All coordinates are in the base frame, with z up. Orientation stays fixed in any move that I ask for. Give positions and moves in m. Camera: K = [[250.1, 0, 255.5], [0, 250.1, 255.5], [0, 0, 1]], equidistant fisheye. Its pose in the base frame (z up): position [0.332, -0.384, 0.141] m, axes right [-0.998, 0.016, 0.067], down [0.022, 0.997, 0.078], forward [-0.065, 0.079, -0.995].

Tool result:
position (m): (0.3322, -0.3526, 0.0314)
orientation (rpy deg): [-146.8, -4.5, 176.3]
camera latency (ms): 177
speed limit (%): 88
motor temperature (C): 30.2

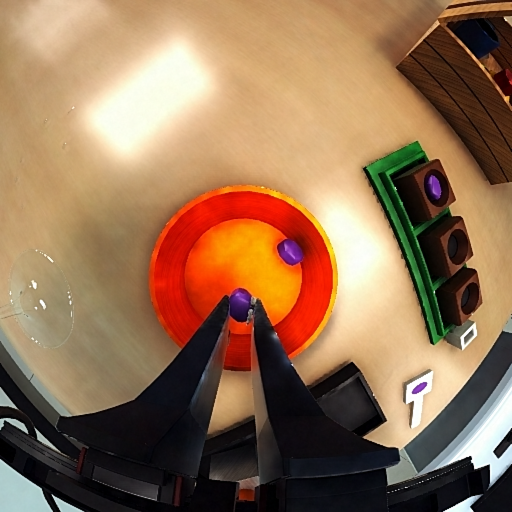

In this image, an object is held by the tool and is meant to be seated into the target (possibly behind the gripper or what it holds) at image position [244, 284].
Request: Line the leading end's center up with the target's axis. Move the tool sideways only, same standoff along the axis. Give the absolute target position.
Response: (0.3308, -0.3591, 0.0314)
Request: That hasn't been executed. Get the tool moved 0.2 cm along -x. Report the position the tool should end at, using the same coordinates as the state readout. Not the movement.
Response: (0.3302, -0.3526, 0.0314)
